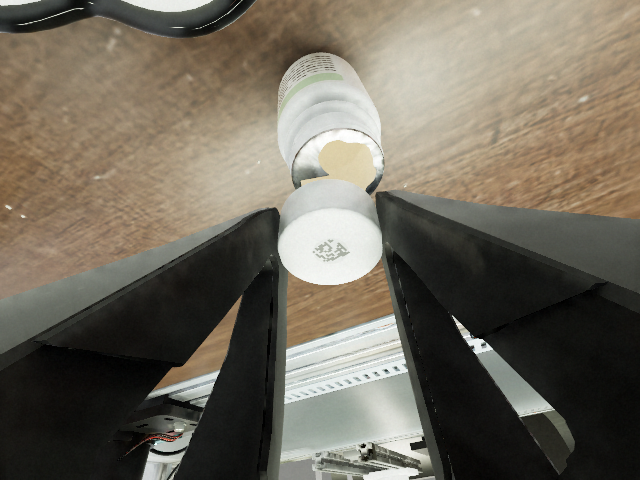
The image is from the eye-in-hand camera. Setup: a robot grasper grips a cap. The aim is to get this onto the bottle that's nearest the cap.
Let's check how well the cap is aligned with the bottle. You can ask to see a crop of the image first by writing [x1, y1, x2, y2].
[220, 70, 460, 310]
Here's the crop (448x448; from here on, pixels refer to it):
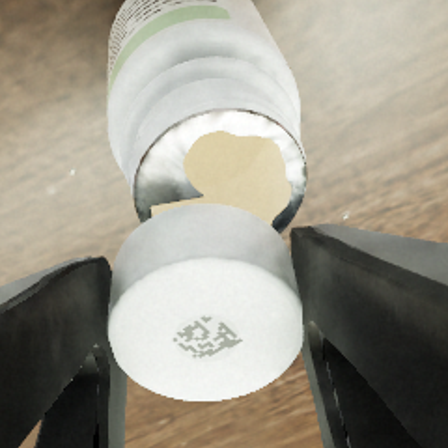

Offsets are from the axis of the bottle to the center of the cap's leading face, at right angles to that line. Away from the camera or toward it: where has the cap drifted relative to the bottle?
Away from it

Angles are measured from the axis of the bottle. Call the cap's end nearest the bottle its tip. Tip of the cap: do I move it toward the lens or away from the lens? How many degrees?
Toward the lens, 5°

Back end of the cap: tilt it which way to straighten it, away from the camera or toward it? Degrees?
Away from the camera, 5°

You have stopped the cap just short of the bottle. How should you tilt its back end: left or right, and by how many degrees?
Right, 3°

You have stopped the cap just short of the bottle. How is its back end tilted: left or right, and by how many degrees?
Left, 3°

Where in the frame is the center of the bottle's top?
[221, 194]

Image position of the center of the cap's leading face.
[202, 282]

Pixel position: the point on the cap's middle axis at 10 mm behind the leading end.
[206, 329]

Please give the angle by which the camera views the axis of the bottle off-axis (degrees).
35°

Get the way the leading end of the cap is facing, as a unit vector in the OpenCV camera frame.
[-0.02, -0.66, 0.75]

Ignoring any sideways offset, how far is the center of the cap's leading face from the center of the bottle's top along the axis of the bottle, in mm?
2 mm

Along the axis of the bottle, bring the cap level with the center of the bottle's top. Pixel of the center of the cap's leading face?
[201, 271]

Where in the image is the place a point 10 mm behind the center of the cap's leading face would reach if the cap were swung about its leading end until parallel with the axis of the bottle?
[211, 333]

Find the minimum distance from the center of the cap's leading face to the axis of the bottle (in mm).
13 mm
